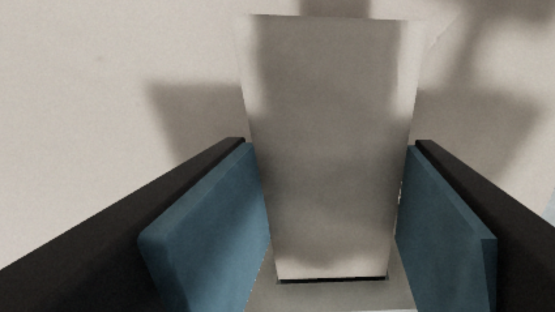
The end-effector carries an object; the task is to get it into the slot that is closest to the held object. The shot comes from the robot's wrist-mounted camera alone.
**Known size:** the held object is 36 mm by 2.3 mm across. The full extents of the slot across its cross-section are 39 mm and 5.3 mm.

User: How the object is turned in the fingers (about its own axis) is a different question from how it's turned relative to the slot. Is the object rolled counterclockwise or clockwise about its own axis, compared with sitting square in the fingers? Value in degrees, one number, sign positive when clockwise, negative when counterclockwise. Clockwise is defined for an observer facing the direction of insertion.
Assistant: -2
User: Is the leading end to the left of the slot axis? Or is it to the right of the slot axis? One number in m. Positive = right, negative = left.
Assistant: -0.0002
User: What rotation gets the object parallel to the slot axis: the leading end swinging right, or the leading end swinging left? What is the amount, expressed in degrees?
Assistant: Right, 1°
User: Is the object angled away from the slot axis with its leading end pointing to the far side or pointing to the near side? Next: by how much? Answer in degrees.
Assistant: Near side, 3°
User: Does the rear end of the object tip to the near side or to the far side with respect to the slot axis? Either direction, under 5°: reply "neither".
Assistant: neither
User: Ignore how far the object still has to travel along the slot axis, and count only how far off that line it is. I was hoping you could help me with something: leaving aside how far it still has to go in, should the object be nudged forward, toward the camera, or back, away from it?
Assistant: back
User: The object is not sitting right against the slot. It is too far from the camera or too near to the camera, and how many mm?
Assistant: Too near to the camera, by 1.9 mm.
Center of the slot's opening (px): (333, 275)
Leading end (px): (332, 274)
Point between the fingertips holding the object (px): (331, 195)
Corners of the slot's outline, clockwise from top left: (278, 271), (386, 267), (389, 280), (275, 284)
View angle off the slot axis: 36°
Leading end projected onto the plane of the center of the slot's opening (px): (333, 280)
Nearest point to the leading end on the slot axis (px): (333, 270)
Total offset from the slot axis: 0.0019 m
